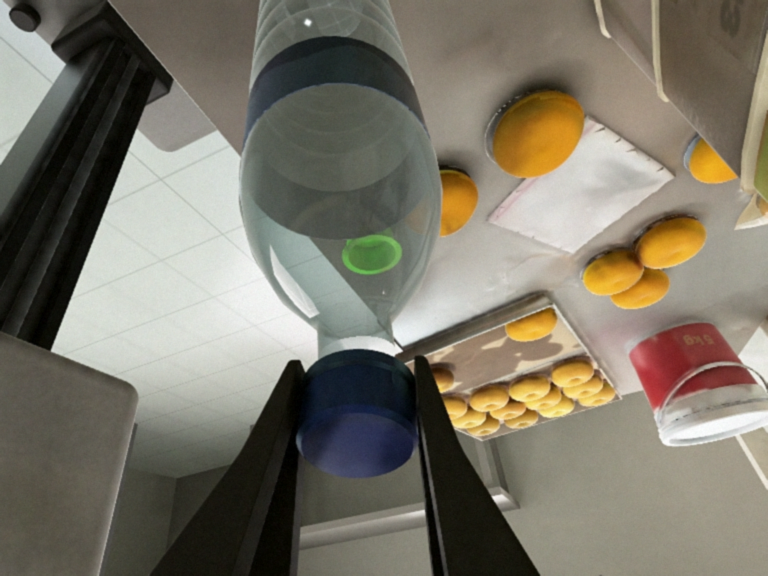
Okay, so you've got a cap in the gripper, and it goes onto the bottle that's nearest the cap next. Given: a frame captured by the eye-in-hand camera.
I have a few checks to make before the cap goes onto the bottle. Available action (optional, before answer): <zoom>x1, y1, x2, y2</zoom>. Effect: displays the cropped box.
<zoom>260, 280, 470, 490</zoom>
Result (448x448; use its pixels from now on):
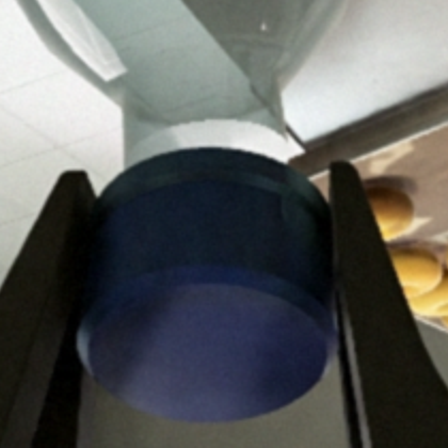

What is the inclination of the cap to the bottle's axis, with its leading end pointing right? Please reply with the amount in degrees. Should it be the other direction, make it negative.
5

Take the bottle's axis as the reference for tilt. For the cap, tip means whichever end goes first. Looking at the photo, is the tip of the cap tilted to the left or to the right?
To the right.

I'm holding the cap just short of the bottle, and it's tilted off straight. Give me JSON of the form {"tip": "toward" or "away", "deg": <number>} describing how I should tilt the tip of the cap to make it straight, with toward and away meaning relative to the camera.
{"tip": "toward", "deg": 17}

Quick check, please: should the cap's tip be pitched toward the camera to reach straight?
Yes

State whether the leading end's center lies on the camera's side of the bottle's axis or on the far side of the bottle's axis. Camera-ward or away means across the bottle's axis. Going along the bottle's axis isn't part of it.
Camera's side
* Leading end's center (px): (212, 234)
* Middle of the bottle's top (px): (207, 161)
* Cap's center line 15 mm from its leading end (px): (209, 324)
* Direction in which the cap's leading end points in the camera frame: [-0.02, -0.60, 0.80]

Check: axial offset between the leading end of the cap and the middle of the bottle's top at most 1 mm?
No
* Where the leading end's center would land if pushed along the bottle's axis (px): (204, 151)
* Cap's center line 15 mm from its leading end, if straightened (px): (221, 339)
